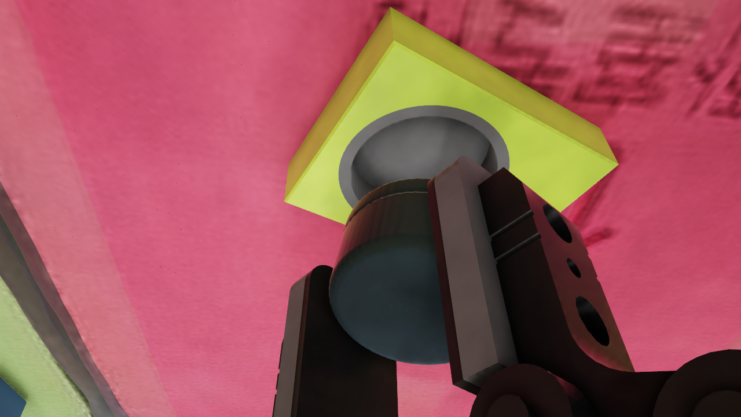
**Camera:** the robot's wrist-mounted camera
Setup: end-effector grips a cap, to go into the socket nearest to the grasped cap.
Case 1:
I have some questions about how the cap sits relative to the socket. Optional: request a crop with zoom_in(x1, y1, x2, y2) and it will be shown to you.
zoom_in(220, 0, 620, 400)
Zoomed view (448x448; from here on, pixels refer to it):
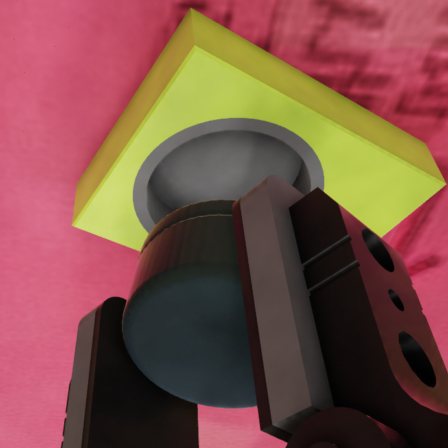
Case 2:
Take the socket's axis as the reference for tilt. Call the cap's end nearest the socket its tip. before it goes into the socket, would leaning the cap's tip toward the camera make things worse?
no
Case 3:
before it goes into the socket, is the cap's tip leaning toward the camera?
no
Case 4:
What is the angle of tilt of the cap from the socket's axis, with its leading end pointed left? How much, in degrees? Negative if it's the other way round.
-9
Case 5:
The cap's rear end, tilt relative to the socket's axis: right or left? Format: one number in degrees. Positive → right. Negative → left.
-9
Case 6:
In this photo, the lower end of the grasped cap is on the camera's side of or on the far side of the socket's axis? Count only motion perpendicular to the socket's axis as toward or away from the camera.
Camera's side
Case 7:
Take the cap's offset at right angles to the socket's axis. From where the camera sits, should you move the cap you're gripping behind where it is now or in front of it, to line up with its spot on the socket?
Behind
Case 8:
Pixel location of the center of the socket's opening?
(227, 197)
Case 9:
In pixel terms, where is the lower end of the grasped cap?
(228, 274)
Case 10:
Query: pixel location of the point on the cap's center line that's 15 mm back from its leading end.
(219, 335)
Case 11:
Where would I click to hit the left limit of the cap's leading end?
(141, 275)
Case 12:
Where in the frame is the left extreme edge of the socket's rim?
(147, 207)
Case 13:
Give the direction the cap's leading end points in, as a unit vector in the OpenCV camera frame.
[0.17, -0.58, 0.79]
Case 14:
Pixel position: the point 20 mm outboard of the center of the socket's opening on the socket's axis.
(237, 267)
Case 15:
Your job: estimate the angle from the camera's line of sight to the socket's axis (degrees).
43°
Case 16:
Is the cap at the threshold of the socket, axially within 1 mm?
No
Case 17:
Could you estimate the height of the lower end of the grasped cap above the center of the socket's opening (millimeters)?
28.1 mm
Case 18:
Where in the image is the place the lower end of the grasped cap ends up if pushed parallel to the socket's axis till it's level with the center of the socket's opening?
(215, 170)
